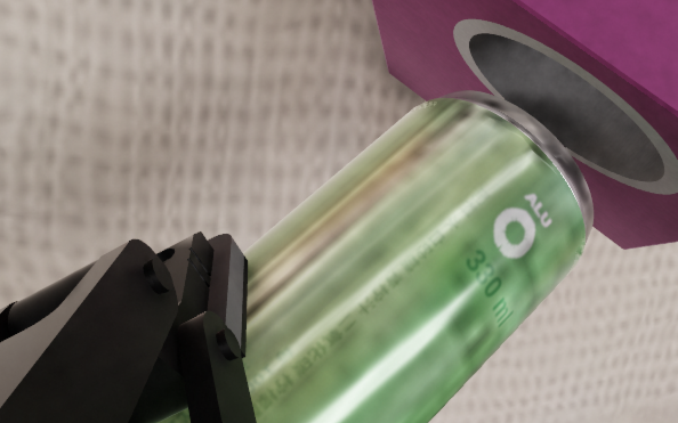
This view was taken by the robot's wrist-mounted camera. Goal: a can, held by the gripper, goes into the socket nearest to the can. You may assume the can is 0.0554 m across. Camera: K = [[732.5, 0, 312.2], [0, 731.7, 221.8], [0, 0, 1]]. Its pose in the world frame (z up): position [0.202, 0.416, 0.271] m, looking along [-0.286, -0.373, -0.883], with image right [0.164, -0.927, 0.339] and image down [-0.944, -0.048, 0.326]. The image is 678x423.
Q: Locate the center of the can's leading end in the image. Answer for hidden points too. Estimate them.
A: (506, 172)
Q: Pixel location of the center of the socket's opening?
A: (561, 109)
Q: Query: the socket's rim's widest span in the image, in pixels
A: 235 px
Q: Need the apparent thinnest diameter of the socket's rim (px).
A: 66 px
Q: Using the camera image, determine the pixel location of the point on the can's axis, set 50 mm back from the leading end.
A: (369, 302)
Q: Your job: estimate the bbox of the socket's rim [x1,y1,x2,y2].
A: [469, 33, 663, 181]
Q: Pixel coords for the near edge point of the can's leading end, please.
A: (550, 127)
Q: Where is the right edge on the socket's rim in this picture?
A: (657, 180)
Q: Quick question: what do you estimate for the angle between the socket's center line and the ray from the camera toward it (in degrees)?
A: 74.5°
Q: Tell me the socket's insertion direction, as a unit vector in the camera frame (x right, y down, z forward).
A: [0.63, -0.78, -0.05]
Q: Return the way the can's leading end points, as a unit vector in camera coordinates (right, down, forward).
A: [0.72, -0.62, 0.32]
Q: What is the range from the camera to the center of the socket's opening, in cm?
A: 19.6 cm
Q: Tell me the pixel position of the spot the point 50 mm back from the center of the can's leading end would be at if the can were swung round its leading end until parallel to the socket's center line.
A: (381, 325)
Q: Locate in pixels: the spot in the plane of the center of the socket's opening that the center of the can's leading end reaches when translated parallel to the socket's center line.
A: (559, 108)
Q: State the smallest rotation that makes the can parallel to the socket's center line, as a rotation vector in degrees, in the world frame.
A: [-8, -12, 19]
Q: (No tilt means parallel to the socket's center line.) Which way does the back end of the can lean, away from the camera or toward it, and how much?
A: Toward the camera, 22.9 degrees.
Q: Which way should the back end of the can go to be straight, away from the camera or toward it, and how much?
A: Away from the camera, 22.9 degrees.
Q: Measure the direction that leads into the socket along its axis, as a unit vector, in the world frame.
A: [0.85, -0.53, 0.00]
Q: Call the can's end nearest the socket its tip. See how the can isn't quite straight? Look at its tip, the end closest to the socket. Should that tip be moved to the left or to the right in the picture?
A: Left
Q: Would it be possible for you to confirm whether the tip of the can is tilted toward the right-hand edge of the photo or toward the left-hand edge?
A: It is tilted toward the right-hand edge.
